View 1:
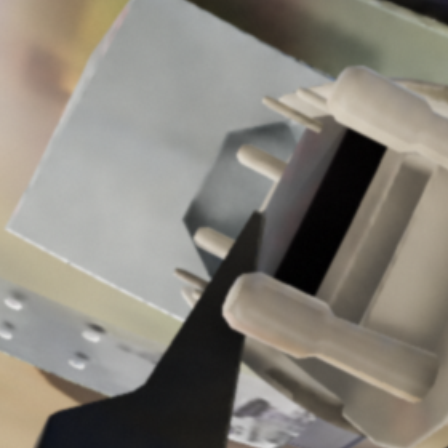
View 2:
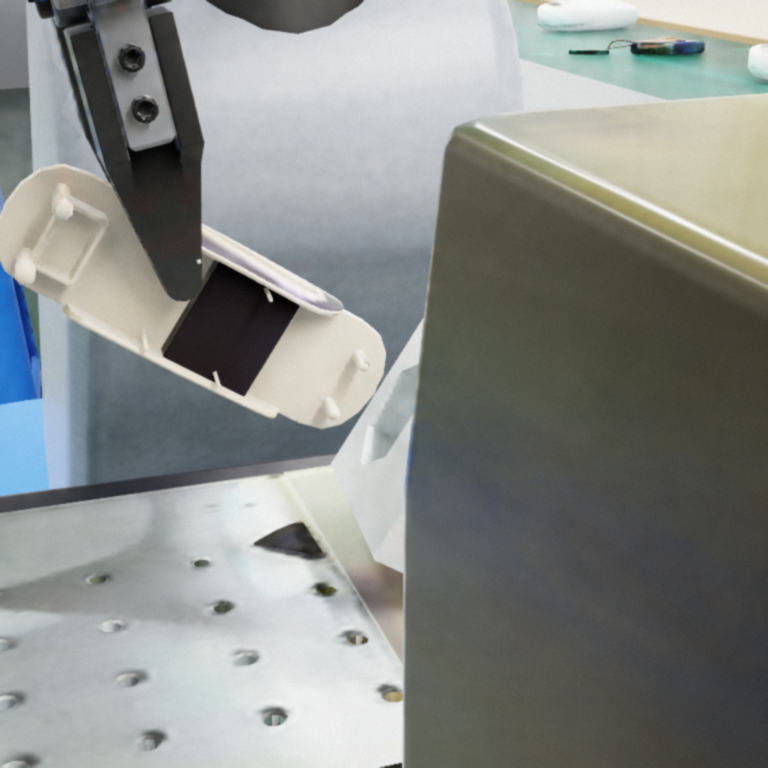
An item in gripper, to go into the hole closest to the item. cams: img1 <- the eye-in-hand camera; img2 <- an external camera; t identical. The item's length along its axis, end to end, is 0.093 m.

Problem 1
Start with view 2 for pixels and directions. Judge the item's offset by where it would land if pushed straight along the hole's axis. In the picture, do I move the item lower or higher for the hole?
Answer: Move it lower in the picture.
